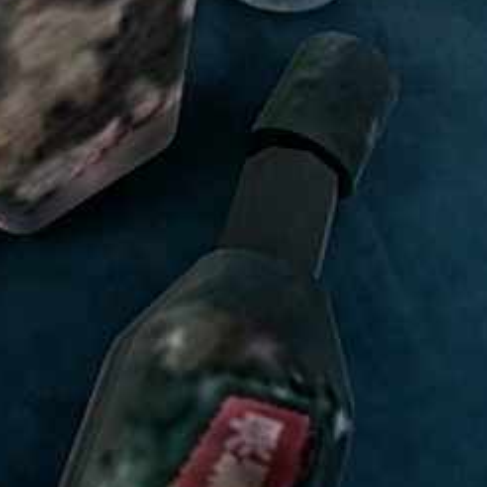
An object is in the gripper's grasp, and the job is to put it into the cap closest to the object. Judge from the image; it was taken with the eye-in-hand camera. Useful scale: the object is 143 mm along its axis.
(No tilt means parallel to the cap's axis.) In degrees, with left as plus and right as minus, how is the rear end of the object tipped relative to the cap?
-9.9°

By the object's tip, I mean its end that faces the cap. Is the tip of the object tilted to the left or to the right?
The tip is tilted to the left.

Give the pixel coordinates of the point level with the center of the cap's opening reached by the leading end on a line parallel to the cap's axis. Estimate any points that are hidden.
[301, 161]

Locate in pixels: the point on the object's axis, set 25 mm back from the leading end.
[266, 269]

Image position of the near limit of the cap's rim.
[311, 143]

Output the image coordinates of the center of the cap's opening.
[298, 166]

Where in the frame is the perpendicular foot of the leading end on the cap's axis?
[290, 182]

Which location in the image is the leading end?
[292, 177]

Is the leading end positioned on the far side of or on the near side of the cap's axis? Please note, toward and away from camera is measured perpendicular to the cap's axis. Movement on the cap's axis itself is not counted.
near side

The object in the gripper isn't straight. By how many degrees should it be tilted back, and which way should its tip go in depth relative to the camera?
9.9°, tip toward the camera

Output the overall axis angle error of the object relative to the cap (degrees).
14.0 deg
